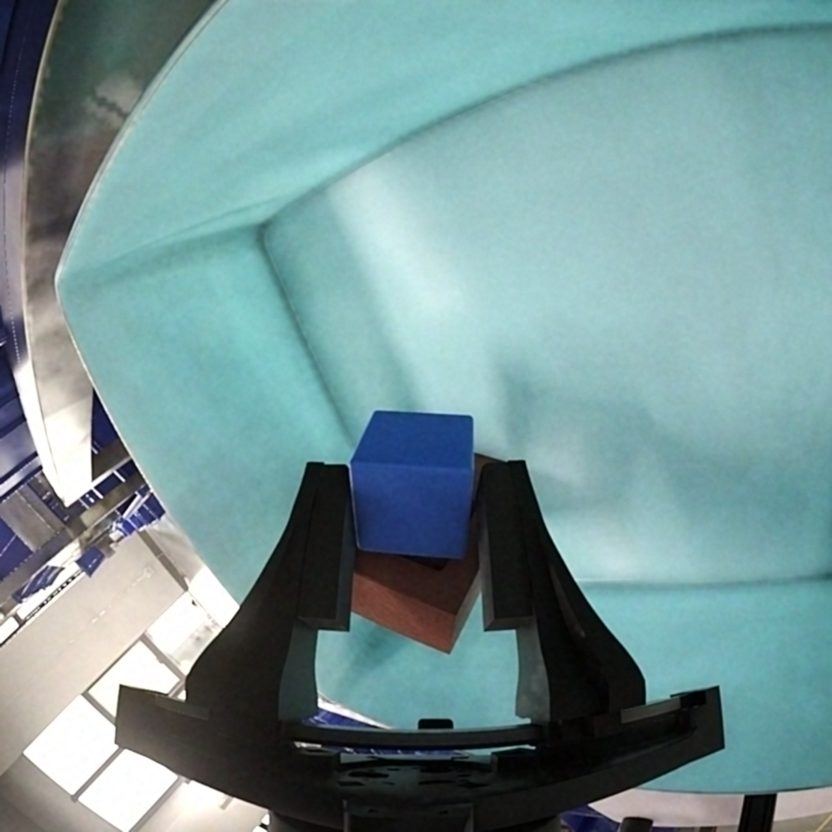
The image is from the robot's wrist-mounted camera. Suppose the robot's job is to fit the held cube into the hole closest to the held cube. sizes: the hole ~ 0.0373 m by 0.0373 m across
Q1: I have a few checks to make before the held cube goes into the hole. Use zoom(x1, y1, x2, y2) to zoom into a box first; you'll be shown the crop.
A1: zoom(210, 360, 540, 690)
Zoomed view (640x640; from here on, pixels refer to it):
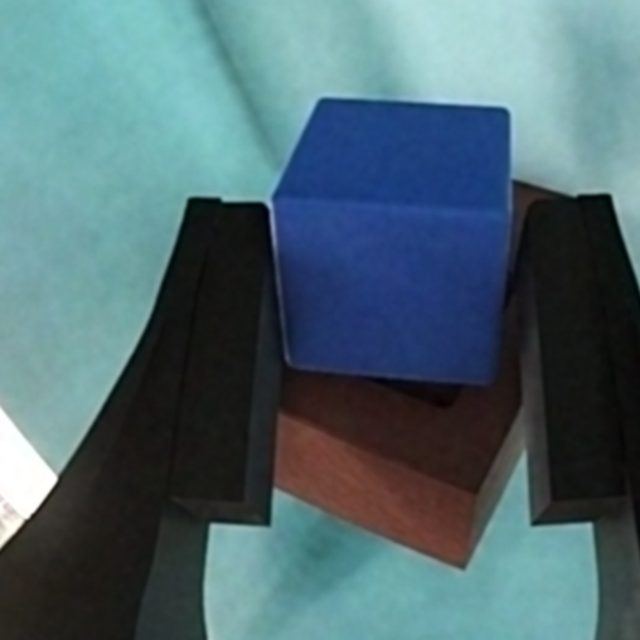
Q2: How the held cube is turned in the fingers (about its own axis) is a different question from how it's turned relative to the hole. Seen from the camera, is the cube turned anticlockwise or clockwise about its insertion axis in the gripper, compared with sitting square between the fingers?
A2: Clockwise
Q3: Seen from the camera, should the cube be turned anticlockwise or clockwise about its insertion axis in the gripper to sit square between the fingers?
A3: Anticlockwise
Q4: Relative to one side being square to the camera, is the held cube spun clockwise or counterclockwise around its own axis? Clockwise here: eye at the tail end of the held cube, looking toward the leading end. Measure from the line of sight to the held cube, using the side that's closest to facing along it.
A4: clockwise
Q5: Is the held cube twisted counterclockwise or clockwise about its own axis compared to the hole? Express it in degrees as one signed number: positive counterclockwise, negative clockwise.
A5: +19
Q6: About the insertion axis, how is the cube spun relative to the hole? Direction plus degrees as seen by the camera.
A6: CCW 19°
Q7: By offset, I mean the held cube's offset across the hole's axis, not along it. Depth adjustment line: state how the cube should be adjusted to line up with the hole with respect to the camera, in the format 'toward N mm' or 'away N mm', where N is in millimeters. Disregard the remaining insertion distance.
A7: away 10.4 mm
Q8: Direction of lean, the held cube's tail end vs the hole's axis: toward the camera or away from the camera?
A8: away
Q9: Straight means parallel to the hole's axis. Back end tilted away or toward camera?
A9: away
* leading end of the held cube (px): (401, 314)
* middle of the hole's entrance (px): (400, 307)
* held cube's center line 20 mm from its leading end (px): (401, 220)
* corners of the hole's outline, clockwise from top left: (361, 222), (523, 275), (449, 411), (266, 337)
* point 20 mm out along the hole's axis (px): (400, 230)
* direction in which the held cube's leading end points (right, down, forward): [0.00, 0.90, 0.44]
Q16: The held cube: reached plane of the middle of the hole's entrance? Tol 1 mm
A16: no
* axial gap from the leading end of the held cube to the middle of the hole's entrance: 9.4 mm
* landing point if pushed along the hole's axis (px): (400, 347)
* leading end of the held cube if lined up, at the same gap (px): (400, 272)
